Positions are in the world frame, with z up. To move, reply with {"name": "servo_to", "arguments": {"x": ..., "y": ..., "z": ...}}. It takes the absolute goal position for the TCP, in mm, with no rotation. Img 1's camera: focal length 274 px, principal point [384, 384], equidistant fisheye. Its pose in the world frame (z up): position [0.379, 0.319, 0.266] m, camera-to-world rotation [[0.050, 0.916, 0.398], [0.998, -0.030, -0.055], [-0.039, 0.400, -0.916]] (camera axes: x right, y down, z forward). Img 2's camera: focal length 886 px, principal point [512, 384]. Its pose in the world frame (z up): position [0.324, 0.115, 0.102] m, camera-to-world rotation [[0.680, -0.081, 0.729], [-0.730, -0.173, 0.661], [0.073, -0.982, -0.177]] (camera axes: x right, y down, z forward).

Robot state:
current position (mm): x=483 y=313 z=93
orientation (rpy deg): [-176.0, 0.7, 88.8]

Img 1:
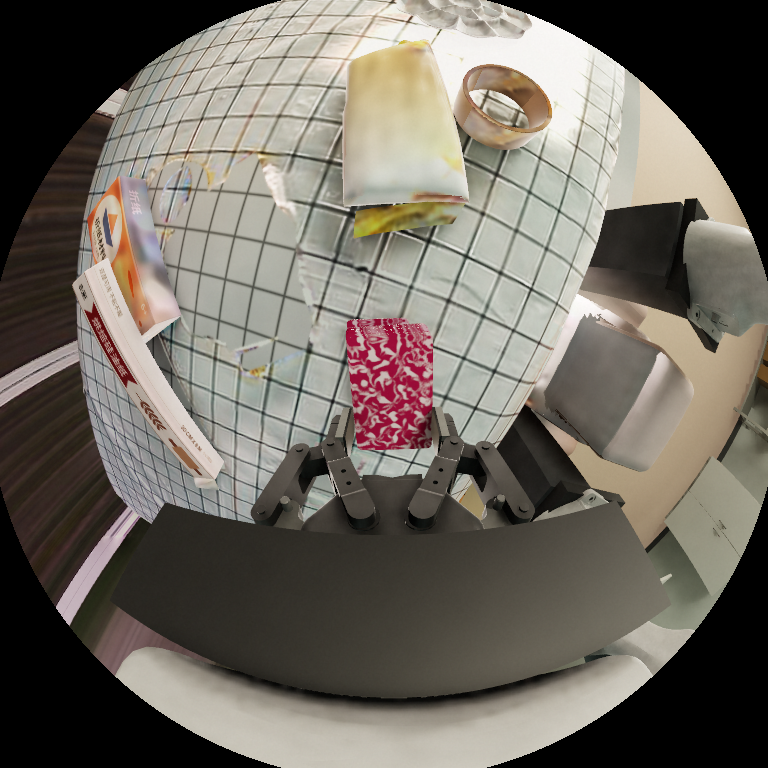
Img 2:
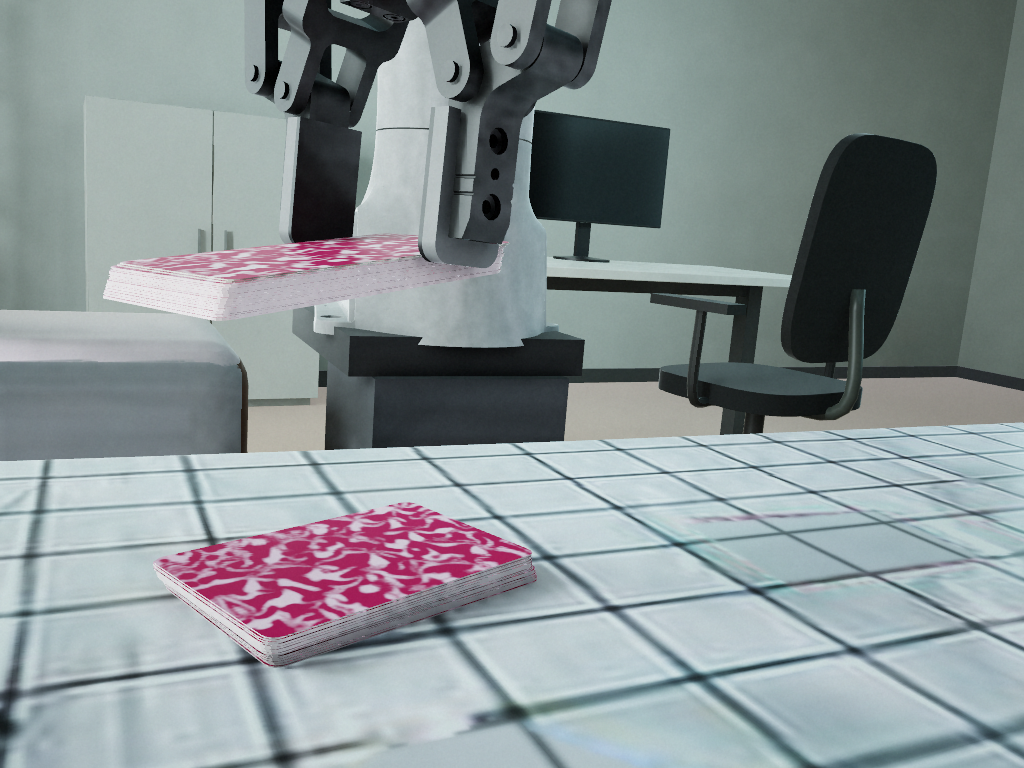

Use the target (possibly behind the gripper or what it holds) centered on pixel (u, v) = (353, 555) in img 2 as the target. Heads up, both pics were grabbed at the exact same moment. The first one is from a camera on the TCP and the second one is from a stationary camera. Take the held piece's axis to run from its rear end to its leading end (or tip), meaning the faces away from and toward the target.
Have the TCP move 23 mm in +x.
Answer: {"name": "servo_to", "arguments": {"x": 506, "y": 313, "z": 93}}
